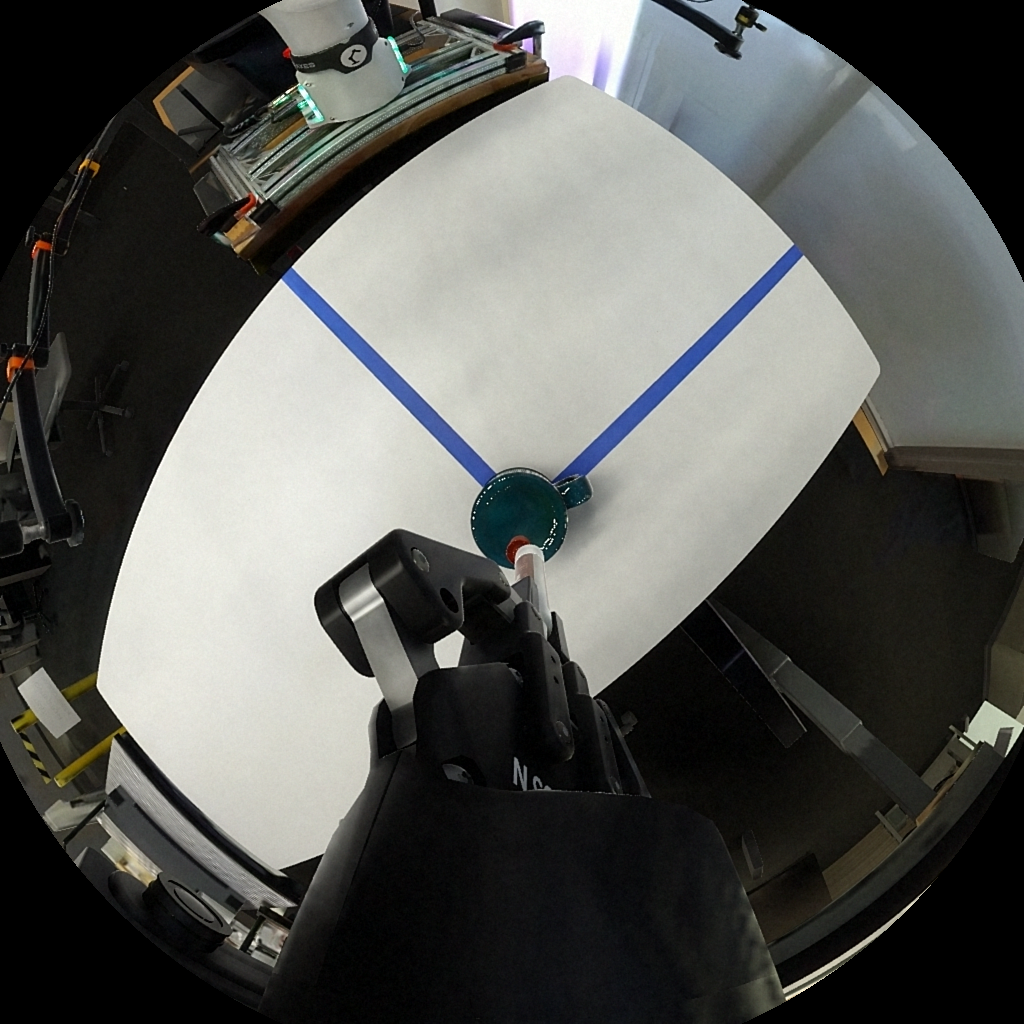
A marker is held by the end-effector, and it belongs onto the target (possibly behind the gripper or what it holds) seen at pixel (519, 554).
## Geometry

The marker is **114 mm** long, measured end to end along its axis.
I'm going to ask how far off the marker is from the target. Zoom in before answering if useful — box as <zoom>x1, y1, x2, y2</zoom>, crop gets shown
<zoom>490, 500, 590, 600</zoom>
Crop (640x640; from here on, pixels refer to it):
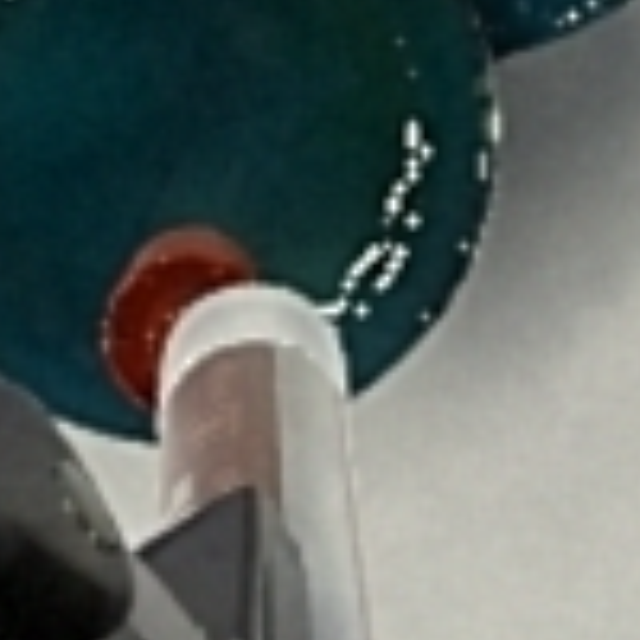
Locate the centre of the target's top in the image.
[190, 349]
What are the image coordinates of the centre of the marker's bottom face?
[252, 370]
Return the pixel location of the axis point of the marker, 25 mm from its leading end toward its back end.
[255, 460]
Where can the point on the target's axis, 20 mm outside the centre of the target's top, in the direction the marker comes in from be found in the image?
[187, 399]
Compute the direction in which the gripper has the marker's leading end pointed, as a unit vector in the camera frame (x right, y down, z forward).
[0.03, -0.21, 0.98]
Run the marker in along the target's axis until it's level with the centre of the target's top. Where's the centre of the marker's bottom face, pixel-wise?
[251, 341]
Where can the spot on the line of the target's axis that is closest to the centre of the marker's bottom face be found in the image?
[188, 378]
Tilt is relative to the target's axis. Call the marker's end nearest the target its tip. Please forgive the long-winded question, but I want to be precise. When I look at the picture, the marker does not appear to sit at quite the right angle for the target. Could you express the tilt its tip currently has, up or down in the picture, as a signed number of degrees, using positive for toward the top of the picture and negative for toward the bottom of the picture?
+4°
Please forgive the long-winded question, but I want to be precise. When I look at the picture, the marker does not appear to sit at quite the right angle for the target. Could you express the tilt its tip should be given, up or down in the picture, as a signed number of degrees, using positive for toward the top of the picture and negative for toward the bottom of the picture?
-4°
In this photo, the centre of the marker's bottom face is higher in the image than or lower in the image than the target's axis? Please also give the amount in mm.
Higher, 0.9 mm
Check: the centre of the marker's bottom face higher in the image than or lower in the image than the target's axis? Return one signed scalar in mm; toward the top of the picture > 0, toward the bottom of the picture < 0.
0.9
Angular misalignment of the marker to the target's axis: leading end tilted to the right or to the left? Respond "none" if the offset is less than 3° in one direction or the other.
none
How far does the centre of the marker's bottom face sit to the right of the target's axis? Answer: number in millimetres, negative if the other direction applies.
6.3
